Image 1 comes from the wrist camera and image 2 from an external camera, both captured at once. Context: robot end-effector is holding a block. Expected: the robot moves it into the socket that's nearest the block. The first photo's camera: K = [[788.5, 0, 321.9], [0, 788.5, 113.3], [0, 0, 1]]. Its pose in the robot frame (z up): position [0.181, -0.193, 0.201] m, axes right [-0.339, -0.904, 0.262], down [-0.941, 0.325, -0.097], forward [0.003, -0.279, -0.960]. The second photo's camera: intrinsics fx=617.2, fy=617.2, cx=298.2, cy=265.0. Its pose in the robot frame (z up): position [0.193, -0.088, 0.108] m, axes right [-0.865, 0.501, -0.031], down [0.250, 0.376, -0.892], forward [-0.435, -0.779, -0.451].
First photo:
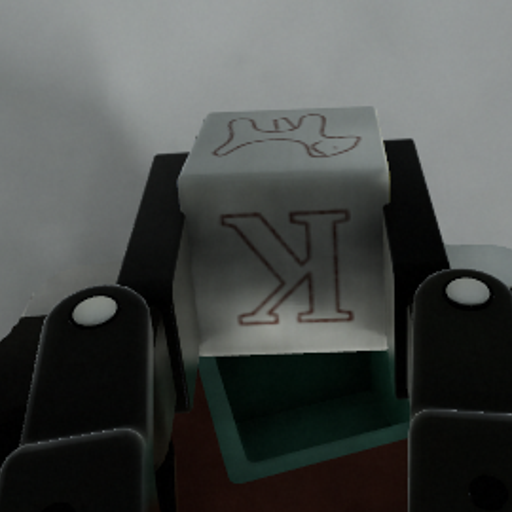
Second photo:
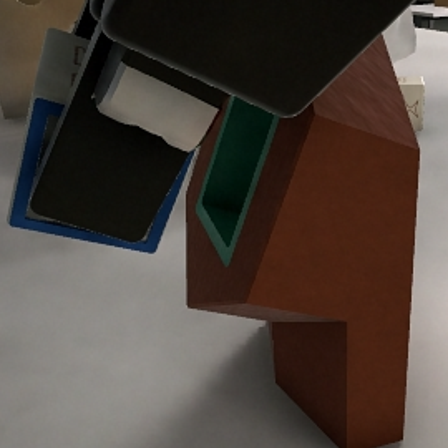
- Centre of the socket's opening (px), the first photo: x=316, y=378
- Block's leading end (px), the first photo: x=297, y=303
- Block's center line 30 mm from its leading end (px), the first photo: x=287, y=137
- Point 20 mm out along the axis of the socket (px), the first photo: x=310, y=277
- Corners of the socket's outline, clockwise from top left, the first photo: x=211, y=347, x=368, y=313, x=436, y=414, x=247, y=464
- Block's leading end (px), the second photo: x=173, y=162
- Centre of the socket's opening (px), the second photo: x=233, y=163
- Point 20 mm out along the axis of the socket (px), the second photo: x=148, y=139
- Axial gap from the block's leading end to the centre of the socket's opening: 13.7 mm
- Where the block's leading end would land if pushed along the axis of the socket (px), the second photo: x=231, y=178
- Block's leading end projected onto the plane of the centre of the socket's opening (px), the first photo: x=301, y=370
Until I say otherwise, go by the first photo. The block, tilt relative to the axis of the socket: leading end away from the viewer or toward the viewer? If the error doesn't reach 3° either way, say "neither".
neither
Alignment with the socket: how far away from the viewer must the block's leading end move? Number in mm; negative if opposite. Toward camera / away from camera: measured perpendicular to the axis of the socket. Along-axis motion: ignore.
-2.5
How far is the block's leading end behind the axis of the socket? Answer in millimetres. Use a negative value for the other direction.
2.5
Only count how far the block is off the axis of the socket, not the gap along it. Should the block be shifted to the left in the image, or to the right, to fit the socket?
It should be shifted to the right.
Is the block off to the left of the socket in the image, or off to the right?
It's off to the left.
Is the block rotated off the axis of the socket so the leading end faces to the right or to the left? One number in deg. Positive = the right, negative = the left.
0
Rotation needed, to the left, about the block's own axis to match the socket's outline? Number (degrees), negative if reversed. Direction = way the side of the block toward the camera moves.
-18
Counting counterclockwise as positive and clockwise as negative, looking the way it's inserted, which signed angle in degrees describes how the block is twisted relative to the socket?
-18°
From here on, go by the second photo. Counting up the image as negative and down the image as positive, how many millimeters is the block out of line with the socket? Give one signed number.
+3.4 mm
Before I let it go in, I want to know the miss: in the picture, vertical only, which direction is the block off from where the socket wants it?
Down
